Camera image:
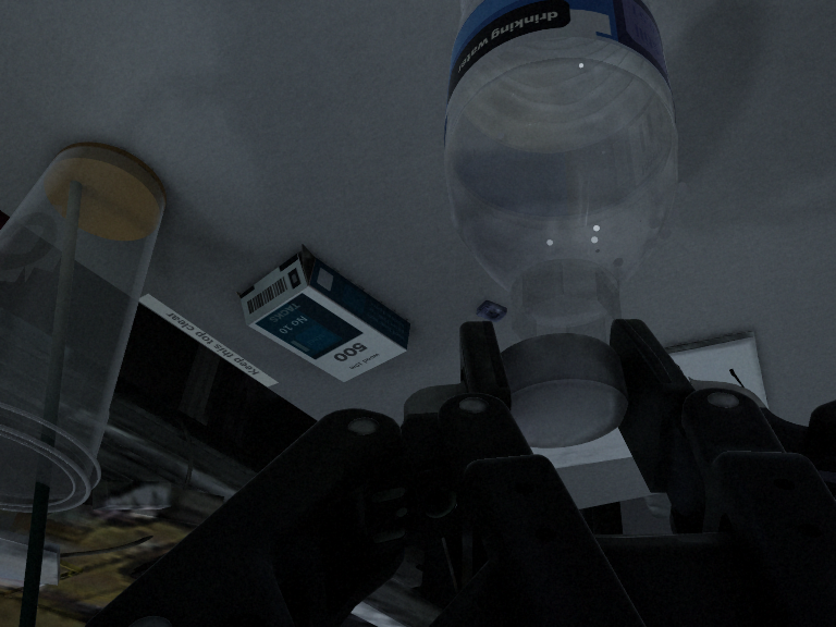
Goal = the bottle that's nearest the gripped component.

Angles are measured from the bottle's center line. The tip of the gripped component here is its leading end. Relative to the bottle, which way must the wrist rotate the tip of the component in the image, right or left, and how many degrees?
Right, 6 degrees
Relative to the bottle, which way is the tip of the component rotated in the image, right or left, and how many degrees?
Left, 6 degrees
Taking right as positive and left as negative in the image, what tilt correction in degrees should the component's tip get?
6°
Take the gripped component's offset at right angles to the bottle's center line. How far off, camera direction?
4.5 mm too far from the camera.
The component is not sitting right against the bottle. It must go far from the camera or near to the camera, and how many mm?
Near to the camera, by 4.5 mm.
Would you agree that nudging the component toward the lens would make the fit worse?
No
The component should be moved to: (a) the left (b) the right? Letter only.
b
